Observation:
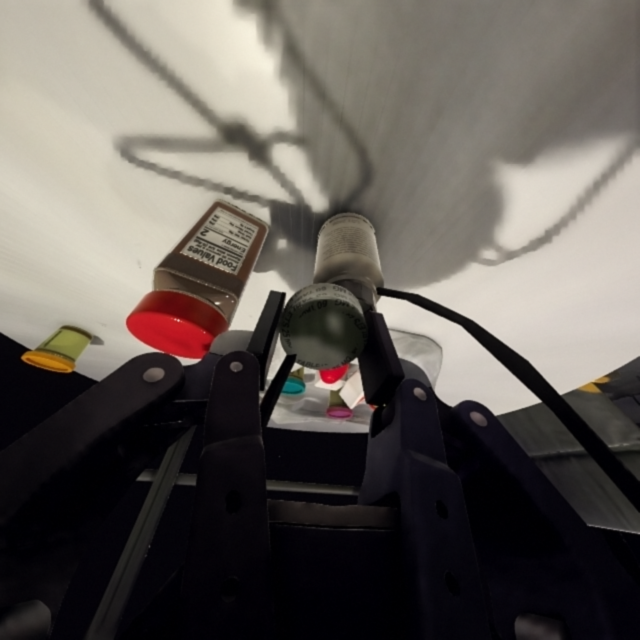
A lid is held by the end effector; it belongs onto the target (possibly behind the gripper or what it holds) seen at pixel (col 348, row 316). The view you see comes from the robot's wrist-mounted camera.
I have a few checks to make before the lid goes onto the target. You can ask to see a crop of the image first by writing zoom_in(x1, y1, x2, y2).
zoom_in(220, 170, 420, 370)
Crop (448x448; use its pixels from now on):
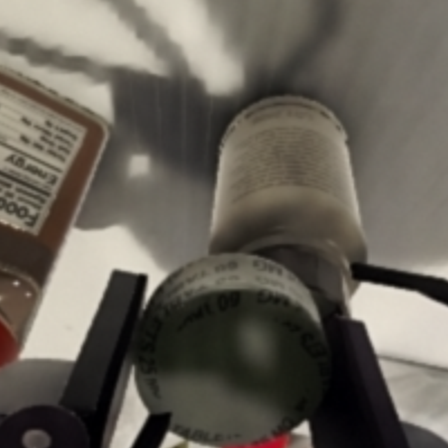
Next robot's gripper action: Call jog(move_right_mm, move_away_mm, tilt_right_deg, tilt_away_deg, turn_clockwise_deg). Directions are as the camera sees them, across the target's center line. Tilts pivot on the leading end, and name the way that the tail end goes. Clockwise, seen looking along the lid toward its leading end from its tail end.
jog(13.5, 15.3, -6, 21, 0)
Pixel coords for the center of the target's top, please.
[286, 327]
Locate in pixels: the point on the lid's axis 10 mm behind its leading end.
[232, 363]
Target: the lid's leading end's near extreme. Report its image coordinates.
[224, 253]
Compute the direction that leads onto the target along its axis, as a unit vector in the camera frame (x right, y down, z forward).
[0.06, -0.79, 0.61]
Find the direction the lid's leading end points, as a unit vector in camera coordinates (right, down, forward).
[-0.03, -0.52, 0.85]
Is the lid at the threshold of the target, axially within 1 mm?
no
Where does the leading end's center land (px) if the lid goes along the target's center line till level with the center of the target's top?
[233, 286]
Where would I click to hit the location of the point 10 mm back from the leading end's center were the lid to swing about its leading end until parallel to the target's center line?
[227, 375]
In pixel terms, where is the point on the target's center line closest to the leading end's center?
[288, 377]
